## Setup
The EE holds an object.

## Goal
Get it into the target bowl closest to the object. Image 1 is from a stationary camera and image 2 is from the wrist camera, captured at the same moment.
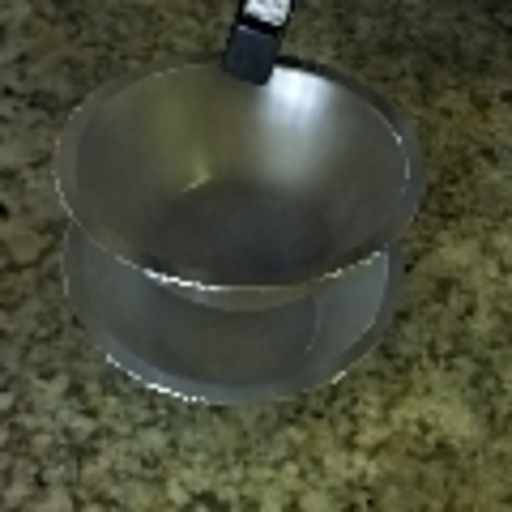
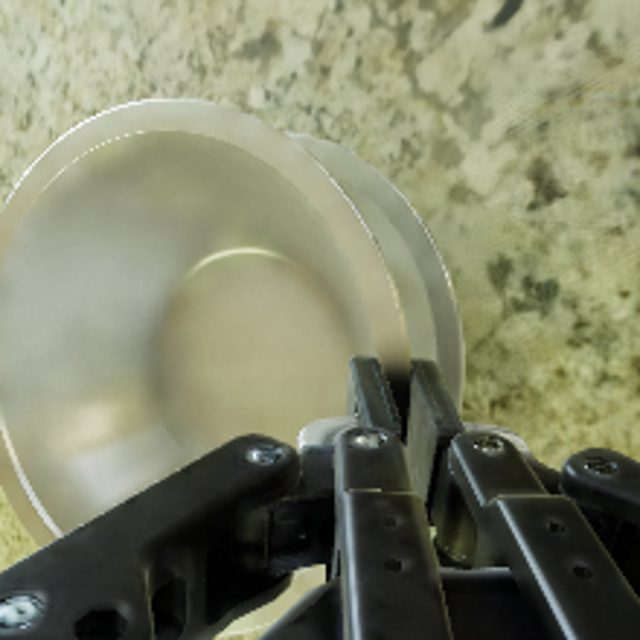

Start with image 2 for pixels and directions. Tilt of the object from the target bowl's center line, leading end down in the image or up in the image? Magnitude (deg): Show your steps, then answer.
Leading end at [251, 365]
30 mm back along its center line: [196, 374]
If it were straight, that would be at [183, 376]
The difference has a component of 0.1 px up in the image
At about 3.5 px/mm, that's 0.1 / 3.5 = 0.0 mm
Its back end leans asin(0.0 / 30) = 0° that way
Answer: 0 degrees
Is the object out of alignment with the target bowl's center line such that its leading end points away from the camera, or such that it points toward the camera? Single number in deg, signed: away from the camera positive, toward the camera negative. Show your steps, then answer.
If it were straight, the object would be seen about 41° from end-on
It's seen about 32° from end-on
Its back end leans 41 - 32 = 9° toward the camera, so its leading end points away from the camera
Answer: 9
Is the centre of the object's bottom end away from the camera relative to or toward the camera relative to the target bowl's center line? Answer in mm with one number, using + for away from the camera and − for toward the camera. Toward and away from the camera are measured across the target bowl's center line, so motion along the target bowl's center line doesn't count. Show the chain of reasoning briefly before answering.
Image 2: leading end at [251, 365], target bowl at [262, 358]
Image 1: leading end at [243, 245], target bowl at [238, 254]
Let g be the gap along the axis, d the offset away from image 2's camera, and s the offset downward in image 2
s ≈ 1.6 mm
In image 2 it looks 3.9 mm out along the axis: 0.65 g + 0.76 d = 3.9
In image 1 it looks 4.0 mm out along the axis: 0.59 g - 0.78 d + 0.21 s = 4.0
Solving: g = 6.1 mm, d = -0.1 mm
Answer: -0.1
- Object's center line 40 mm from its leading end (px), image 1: [244, 172]
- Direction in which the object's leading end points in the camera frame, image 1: [-0.13, 0.71, 0.70]
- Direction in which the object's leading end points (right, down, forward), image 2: [0.44, -0.13, 0.89]
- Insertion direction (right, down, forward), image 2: [0.58, -0.15, 0.80]
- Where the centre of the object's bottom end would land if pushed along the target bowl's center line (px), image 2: [263, 363]
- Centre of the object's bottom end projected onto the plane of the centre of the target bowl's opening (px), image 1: [242, 254]
